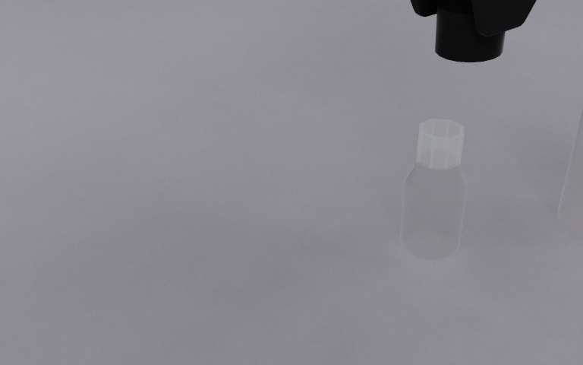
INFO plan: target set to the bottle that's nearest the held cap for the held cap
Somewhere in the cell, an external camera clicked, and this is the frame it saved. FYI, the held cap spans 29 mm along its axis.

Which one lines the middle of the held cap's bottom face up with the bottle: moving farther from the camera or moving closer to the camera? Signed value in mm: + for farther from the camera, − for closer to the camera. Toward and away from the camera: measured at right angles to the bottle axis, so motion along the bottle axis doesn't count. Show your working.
Lower end at (468, 50), bottle at (441, 128)
Gap along the axis ≈ 24.4 mm
Pushed straight on, it lands at (458, 128)
Its miss has a component of 2.1 px farther from the camera
Scale that way ≈ 1.49 px/mm
Offset = 2.1 / 1.49 = 1.4 mm
Answer: -1.4
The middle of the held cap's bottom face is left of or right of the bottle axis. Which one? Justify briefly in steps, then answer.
Lower end at (468, 50), bottle at (441, 128)
Gap along the axis ≈ 24.4 mm
Pushed straight on, it lands at (458, 128)
Its miss has a component of 16.5 px right
Scale that way ≈ 3.42 px/mm
Offset = 16.5 / 3.42 = 4.8 mm
Answer: right
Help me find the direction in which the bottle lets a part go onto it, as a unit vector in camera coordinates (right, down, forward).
[0.04, 0.85, 0.53]
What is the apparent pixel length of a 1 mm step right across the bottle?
3.4
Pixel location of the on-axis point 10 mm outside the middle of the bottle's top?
(445, 98)
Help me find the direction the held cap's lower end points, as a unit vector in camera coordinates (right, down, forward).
[0.08, 0.82, 0.56]
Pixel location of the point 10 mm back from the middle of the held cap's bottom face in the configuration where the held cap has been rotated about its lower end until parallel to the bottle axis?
(472, 14)
